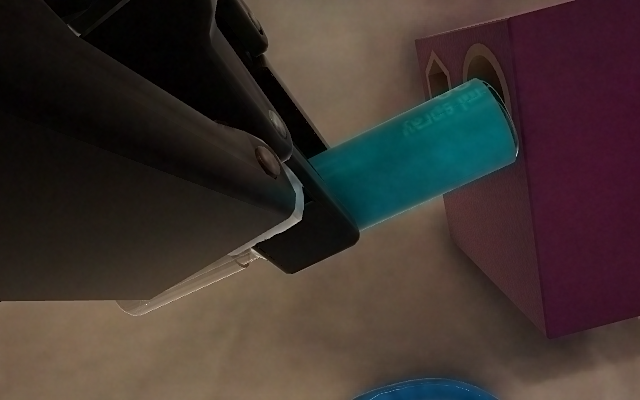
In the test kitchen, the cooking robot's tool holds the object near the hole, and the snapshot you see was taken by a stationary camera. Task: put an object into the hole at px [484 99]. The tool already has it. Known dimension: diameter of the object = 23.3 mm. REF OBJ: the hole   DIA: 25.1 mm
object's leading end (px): [500, 117]
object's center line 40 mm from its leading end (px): [356, 184]
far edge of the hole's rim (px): [469, 104]
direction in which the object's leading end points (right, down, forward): [0.89, -0.42, -0.16]
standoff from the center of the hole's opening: 3.3 mm
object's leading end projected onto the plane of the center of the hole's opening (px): [512, 114]

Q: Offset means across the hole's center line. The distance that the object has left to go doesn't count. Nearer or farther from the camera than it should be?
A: nearer

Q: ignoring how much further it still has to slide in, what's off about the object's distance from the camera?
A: it's too close

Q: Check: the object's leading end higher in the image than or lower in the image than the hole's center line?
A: lower

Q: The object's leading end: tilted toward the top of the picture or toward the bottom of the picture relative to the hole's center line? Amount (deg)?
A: up, 11°

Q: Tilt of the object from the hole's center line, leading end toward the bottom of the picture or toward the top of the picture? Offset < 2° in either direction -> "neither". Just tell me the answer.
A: up

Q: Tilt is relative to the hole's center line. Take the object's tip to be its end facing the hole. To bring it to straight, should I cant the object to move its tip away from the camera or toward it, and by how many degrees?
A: Tip away from the camera, 8°
